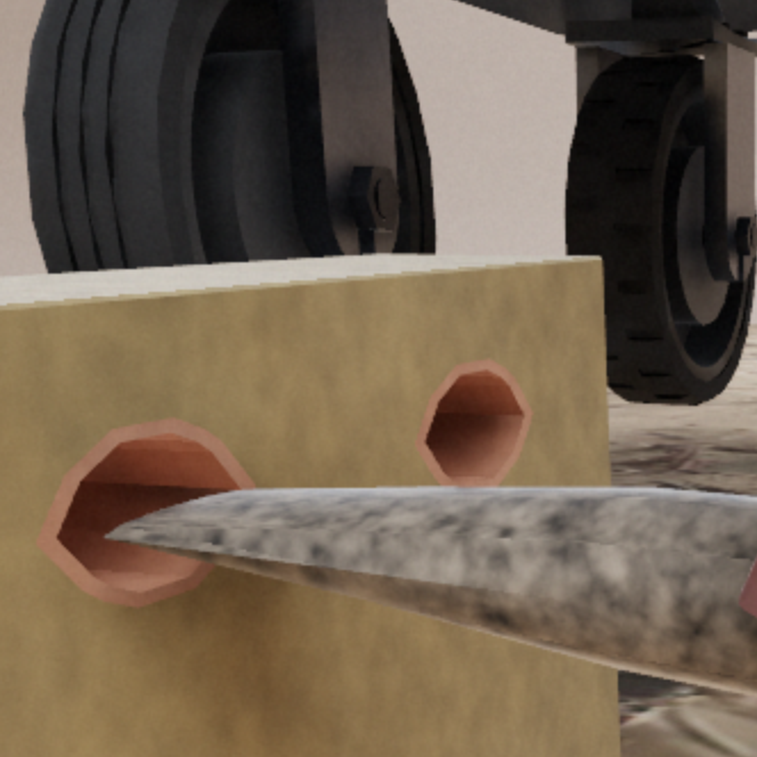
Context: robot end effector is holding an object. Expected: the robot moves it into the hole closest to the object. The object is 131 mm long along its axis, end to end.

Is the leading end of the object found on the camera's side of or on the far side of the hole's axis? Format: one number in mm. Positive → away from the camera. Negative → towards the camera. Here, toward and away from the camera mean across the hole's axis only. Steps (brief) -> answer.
Leading end at [184, 513], hole at [155, 512]
Gap along the axis ≈ 3.1 mm
Pushed straight in, it lands at [154, 511]
Its miss has a component of 1.6 px towards the camera
Scale that way ≈ 7.27 px/mm
Offset = 1.6 / 7.27 = 0.2 mm
Answer: -0.2

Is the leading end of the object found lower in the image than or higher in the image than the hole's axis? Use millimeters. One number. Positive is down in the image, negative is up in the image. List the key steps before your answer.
Leading end at [184, 513], hole at [155, 512]
Gap along the axis ≈ 3.1 mm
Pushed straight in, it lands at [154, 511]
Its miss has a component of 0.8 px up in the image
Scale that way ≈ 11.79 px/mm
Offset = 0.8 / 11.79 = 0.1 mm
Answer: -0.1

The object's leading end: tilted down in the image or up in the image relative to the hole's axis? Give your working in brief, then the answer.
Leading end at [184, 513]
30 mm back along its center line: [508, 560]
If it were straight, that would be at [500, 531]
The difference has a component of 28.2 px down in the image
At about 12.41 px/mm, that's 28.2 / 12.41 = 2.3 mm
Its back end leans asin(2.3 / 30) = 4° that way, so its leading end points up in the image
Answer: Up

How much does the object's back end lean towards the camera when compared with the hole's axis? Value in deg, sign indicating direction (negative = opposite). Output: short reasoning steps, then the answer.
Leading end at [184, 513]
30 mm back along its center line: [508, 560]
If it were straight, that would be at [500, 531]
The difference has a component of 10.8 px away from the camera
At about 5.38 px/mm, that's 10.8 / 5.38 = 2.0 mm
Its back end leans asin(2.0 / 30) = 4° that way, so its leading end points towards the camera
Answer: -4

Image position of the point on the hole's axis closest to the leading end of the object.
[186, 513]
